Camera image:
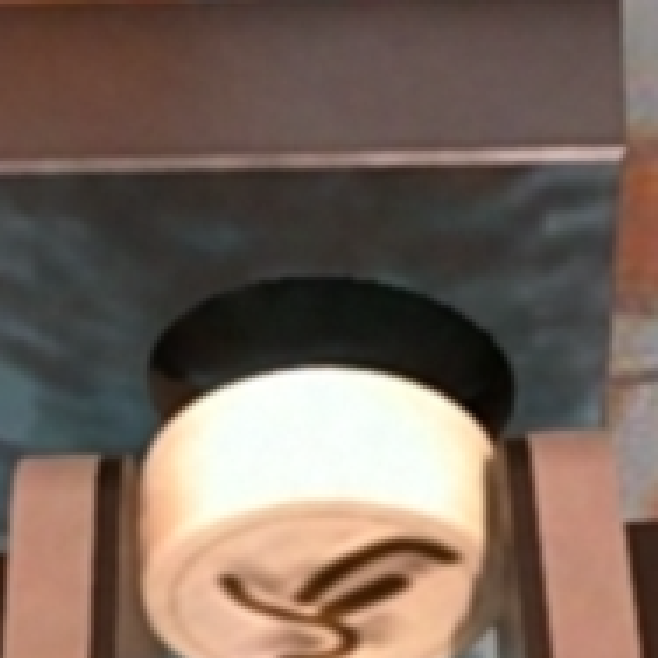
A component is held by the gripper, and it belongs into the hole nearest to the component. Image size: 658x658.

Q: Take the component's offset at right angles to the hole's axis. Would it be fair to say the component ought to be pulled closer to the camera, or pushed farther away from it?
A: pushed
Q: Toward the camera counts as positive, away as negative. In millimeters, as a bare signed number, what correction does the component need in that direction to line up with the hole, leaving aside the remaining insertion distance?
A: -7.3
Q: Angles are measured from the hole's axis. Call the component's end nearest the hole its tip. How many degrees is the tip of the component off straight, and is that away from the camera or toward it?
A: 5°, away from the camera
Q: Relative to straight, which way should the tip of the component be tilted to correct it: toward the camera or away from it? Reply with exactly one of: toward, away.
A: toward
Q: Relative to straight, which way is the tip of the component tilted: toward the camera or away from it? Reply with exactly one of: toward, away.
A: away
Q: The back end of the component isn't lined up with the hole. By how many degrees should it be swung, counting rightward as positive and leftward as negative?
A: -4°
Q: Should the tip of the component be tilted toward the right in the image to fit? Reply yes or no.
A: yes
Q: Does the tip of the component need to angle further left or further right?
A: Further right
